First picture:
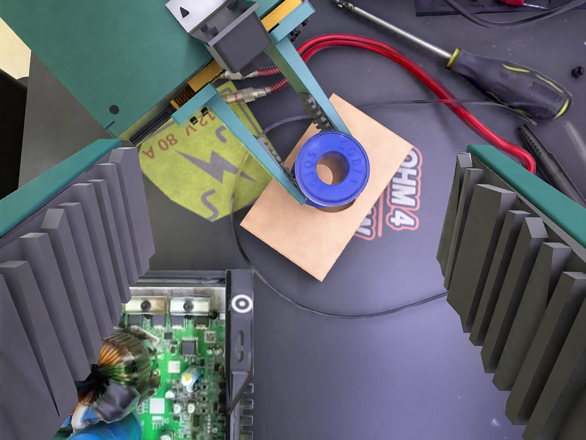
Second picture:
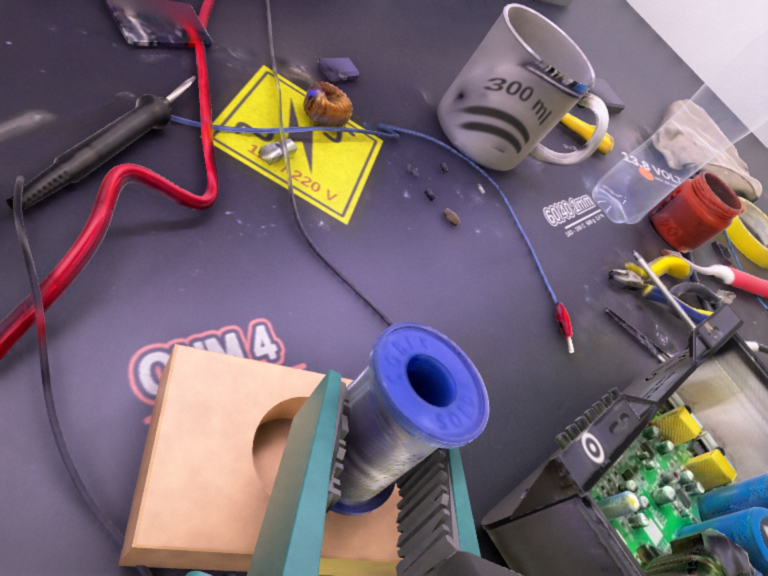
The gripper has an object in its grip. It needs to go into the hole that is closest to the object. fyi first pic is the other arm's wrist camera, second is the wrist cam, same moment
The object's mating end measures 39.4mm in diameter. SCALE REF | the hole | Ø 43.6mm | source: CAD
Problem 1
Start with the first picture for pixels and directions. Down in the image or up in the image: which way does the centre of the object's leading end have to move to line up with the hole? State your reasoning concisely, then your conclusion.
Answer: Leading end at [320, 177], hole at [331, 181]
Gap along the axis ≈ 17.0 mm
Pushed straight in, it lands at [318, 182]
Its miss has a component of 1.2 px down in the image
Scale that way ≈ 1.42 px/mm
Offset = 1.2 / 1.42 = 0.8 mm
=> Up
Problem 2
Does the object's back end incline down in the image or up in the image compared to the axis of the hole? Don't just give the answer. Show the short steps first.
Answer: Leading end at [320, 177]
50 mm back along its center line: [332, 169]
If it were straight, that would be at [326, 156]
The difference has a component of 12.5 px down in the image
At about 1.84 px/mm, that's 12.5 / 1.84 = 6.8 mm
Its back end leans asin(6.8 / 50) = 8° that way, so its leading end points up in the image
=> Down
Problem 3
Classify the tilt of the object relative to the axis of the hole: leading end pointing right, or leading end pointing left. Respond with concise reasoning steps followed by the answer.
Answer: Leading end at [320, 177]
50 mm back along its center line: [332, 169]
If it were straight, that would be at [326, 156]
The difference has a component of 6.6 px right
At about 1.88 px/mm, that's 6.6 / 1.88 = 3.5 mm
Its back end leans asin(3.5 / 50) = 4° that way, so its leading end points left
=> Left
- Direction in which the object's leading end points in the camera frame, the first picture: [-0.07, -0.02, 1.00]
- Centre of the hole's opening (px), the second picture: [310, 452]
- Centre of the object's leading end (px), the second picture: [344, 458]
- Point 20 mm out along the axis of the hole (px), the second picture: [332, 433]
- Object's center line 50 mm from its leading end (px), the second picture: [427, 382]
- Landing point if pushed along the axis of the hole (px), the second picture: [324, 473]
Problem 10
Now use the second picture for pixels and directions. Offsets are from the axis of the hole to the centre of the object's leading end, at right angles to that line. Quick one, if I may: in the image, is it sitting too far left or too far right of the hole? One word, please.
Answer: right
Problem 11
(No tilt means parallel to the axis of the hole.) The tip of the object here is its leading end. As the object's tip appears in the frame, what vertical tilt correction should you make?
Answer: Tip tilted up
